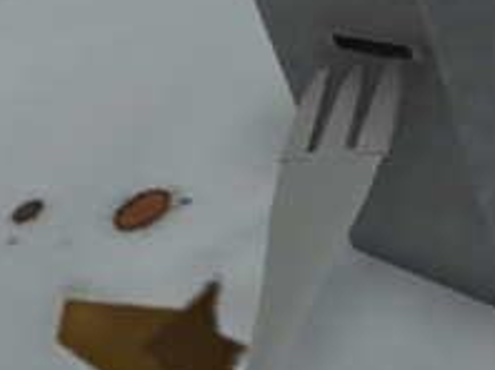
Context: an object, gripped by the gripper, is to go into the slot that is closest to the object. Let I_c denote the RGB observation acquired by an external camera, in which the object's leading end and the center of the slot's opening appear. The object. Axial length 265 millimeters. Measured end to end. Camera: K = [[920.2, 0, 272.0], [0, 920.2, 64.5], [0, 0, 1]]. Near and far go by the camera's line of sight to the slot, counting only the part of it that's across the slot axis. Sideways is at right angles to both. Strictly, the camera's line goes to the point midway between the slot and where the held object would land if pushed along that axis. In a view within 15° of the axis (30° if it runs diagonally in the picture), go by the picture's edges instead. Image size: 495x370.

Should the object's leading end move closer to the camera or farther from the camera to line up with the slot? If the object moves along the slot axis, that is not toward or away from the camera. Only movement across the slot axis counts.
Farther
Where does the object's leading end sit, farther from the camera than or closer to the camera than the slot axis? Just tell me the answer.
Closer
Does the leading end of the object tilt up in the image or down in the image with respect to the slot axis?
Up
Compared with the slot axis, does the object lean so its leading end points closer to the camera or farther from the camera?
Farther
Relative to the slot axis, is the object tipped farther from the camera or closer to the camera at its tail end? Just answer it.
Closer
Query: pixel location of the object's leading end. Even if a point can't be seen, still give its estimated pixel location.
(359, 69)
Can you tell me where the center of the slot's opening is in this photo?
(371, 48)
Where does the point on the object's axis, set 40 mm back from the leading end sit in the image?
(280, 308)
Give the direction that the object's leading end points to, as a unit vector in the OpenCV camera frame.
[0.29, -0.70, 0.65]
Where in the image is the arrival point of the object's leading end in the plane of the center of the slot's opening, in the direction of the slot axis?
(381, 51)
